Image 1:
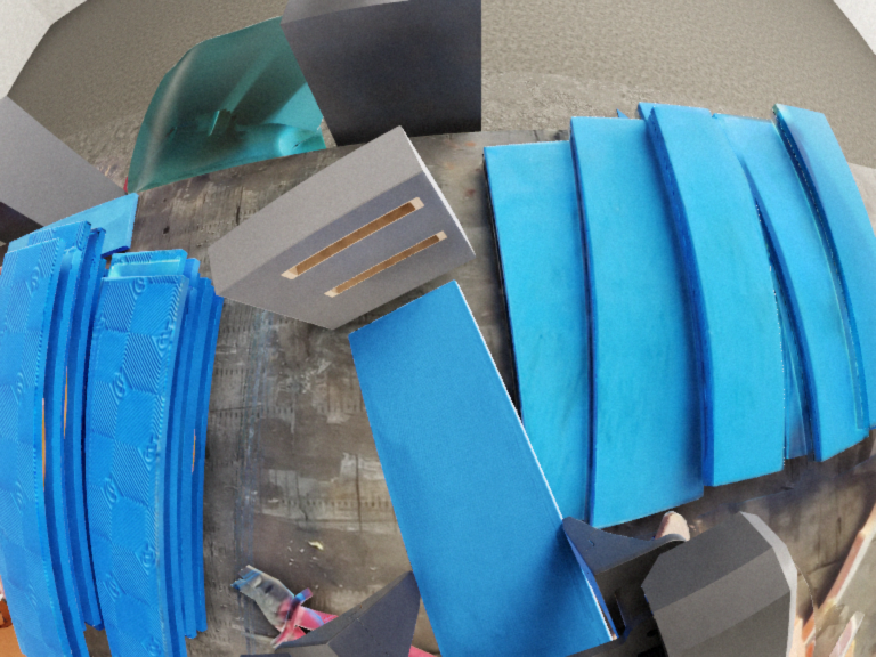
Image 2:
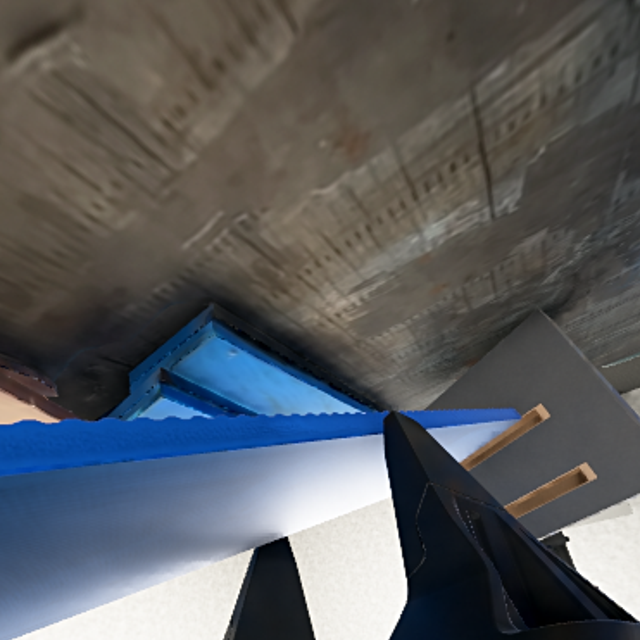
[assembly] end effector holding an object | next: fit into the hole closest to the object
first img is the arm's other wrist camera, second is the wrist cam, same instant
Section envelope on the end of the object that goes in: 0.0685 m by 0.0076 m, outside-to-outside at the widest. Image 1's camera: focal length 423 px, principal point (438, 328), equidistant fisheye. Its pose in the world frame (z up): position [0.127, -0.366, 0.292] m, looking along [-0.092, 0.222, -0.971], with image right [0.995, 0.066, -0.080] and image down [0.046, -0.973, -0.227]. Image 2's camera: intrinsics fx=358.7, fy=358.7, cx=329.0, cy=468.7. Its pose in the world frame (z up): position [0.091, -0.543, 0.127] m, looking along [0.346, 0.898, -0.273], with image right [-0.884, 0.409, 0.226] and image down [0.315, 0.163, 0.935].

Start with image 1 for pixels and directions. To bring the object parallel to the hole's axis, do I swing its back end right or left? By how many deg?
Right, 3°

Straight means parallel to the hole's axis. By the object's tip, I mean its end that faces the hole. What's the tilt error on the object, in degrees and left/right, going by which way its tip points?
3° right

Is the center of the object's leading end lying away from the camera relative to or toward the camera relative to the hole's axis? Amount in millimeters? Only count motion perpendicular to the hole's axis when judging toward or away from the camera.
Toward, 2.0 mm

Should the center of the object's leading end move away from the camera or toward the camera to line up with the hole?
Away

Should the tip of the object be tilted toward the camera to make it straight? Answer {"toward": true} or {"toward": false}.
{"toward": true}

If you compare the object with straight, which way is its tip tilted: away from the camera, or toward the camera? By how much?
Away from the camera, 10 degrees

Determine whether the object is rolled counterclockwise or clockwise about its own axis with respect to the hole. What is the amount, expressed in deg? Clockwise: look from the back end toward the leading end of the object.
0°

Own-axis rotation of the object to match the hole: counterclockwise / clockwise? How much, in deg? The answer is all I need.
0°

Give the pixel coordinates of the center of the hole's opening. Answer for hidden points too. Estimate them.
(384, 265)

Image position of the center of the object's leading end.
(402, 308)

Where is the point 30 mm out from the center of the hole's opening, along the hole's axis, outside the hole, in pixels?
(402, 311)

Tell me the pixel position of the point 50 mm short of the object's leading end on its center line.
(430, 391)

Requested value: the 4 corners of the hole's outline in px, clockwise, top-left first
(330, 290), (435, 234), (440, 240), (337, 293)

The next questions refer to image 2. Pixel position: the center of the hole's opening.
(492, 446)

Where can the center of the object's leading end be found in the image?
(471, 447)

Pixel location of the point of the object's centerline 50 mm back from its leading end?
(434, 456)

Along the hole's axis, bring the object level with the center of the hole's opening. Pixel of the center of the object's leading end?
(492, 449)

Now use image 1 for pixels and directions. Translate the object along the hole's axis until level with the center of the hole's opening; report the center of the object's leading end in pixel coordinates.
(384, 263)

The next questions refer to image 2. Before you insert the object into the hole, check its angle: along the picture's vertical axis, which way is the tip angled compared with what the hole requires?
Up

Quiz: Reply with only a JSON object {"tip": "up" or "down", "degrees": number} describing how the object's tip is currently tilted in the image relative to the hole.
{"tip": "up", "degrees": 8}
